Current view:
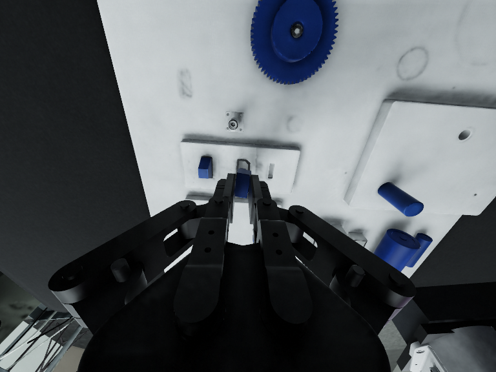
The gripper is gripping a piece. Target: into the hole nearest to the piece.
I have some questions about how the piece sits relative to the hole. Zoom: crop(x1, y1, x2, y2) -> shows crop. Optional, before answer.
crop(210, 130, 310, 230)
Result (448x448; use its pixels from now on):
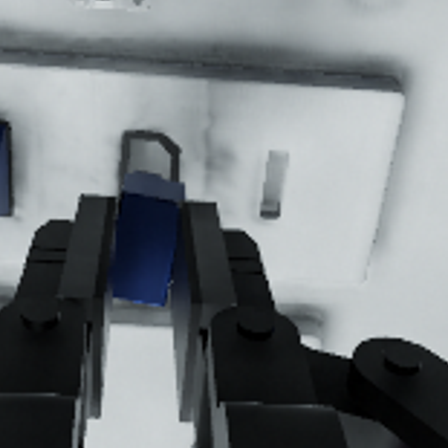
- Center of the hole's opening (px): (148, 178)
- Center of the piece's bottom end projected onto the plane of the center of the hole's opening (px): (149, 187)
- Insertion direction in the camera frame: [0.01, -0.48, 0.88]
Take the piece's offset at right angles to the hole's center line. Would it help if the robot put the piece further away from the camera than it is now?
No
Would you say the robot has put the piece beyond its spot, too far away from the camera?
Yes
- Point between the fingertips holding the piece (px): (144, 262)
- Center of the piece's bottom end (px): (147, 212)
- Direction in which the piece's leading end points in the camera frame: [0.00, -0.33, 0.94]
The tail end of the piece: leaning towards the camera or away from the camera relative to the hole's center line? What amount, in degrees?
9° towards
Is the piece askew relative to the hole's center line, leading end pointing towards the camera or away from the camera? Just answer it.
Away
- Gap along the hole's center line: 13 mm
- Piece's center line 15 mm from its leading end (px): (145, 233)
